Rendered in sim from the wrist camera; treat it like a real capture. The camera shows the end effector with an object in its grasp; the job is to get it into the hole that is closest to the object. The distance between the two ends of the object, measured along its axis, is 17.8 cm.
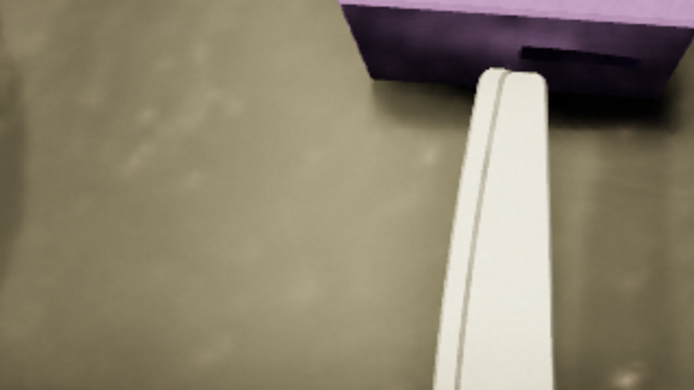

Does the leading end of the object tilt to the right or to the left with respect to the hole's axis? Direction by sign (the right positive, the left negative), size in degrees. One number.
0
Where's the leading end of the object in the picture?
[513, 73]
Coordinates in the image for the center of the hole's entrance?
[579, 56]
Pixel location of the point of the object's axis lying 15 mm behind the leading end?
[503, 216]
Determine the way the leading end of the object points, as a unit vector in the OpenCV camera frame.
[0.07, -0.96, 0.26]
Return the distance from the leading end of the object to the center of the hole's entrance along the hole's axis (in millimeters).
2.6
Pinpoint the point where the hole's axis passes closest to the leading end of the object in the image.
[578, 80]
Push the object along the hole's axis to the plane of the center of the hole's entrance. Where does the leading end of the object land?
[515, 49]
